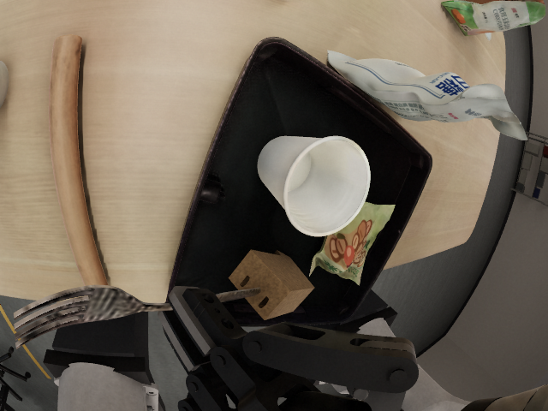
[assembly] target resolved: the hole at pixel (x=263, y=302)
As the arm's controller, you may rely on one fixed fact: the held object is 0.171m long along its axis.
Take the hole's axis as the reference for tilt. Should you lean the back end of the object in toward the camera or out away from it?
away
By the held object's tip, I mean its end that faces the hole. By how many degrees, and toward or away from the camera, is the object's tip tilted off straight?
2 degrees, away from the camera.
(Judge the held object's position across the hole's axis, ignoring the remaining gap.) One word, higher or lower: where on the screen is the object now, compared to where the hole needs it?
higher
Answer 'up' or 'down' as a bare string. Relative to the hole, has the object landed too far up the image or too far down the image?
up
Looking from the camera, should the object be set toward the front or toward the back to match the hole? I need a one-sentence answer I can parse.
It should be set toward the front.
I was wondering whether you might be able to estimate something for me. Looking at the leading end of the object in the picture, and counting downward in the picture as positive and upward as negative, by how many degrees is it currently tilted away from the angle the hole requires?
-3°
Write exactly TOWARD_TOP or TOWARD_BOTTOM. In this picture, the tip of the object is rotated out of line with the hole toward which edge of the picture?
TOWARD_TOP
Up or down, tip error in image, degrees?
Up 3°
